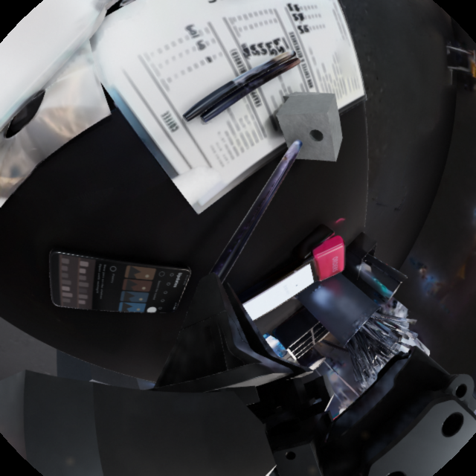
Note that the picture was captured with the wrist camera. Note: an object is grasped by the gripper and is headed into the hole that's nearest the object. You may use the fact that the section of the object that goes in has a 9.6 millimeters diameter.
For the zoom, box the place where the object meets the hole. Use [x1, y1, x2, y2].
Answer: [260, 90, 360, 190]
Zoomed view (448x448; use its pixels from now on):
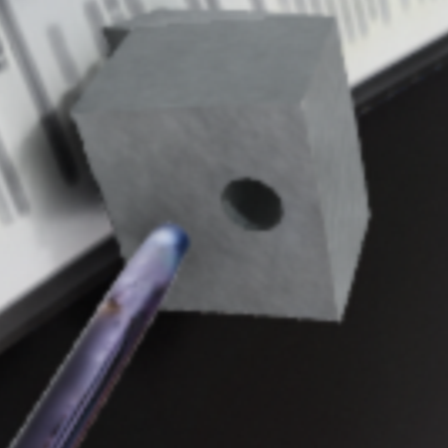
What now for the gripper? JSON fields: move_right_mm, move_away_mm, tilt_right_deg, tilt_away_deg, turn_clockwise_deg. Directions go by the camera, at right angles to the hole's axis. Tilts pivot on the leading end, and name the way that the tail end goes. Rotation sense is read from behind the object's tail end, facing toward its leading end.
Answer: {"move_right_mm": 11.6, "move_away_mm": -11.5, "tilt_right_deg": 3, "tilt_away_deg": -2, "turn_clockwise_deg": 0}
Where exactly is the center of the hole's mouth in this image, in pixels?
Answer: [251, 205]
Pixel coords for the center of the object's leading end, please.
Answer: [172, 236]
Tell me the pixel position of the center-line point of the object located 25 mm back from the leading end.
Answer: [127, 312]
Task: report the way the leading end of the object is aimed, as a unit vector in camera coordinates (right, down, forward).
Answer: [0.50, -0.81, 0.30]
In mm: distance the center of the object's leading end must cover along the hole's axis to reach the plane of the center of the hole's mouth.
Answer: 6.7 mm
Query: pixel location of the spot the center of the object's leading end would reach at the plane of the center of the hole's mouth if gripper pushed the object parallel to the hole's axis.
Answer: [181, 218]
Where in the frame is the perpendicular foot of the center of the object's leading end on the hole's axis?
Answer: [244, 223]
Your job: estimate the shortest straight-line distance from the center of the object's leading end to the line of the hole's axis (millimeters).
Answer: 16.3
